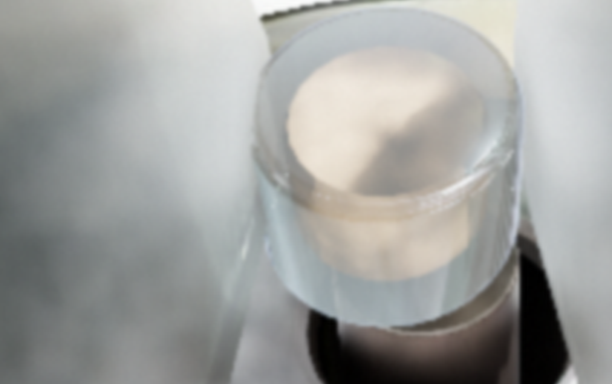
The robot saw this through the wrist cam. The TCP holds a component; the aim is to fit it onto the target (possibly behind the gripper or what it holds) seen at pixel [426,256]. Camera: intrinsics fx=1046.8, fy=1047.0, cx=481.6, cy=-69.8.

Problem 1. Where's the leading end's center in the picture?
[392, 213]
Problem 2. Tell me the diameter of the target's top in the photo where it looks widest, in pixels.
189 px
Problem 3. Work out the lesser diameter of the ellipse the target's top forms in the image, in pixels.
143 px
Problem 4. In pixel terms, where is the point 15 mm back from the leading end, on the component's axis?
[385, 111]
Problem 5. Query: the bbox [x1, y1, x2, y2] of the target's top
[331, 190, 520, 333]
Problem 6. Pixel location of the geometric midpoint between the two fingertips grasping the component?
[383, 10]
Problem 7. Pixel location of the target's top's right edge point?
[519, 248]
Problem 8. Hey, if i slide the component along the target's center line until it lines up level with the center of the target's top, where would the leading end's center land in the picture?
[394, 245]
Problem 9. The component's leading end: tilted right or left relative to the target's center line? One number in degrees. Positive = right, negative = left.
-0.6
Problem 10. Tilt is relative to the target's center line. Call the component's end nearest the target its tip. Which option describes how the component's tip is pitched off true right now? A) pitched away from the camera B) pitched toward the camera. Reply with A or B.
A
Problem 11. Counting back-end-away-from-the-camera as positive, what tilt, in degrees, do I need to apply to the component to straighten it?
9.8 degrees
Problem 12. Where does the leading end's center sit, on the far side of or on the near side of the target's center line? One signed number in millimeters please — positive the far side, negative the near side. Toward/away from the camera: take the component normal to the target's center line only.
1.9
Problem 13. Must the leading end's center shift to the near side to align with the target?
Yes
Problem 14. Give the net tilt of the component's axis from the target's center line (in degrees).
9.8 degrees
